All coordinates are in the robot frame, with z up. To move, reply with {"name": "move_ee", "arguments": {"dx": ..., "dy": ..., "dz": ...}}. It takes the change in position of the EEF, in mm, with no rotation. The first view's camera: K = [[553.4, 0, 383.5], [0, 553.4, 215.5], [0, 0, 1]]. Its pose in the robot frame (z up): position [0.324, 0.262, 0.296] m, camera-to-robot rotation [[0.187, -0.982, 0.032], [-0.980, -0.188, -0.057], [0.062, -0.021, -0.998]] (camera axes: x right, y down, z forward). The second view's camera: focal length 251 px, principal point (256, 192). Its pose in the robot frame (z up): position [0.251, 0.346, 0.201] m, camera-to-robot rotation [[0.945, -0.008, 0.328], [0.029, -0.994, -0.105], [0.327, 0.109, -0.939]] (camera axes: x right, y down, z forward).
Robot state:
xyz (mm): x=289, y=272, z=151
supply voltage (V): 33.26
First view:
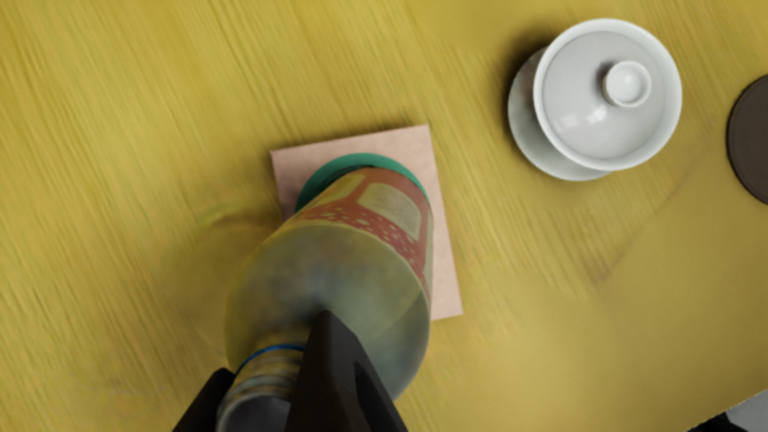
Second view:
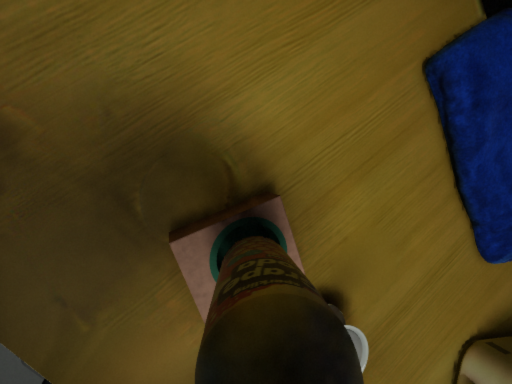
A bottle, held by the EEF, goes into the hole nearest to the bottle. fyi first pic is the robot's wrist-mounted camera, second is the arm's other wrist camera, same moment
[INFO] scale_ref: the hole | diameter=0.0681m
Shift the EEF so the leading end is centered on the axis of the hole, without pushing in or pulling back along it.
{"name": "move_ee", "arguments": {"dx": 1, "dy": 6, "dz": 0}}
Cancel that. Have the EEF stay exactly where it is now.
{"name": "move_ee", "arguments": {"dx": 0, "dy": 0, "dz": 0}}
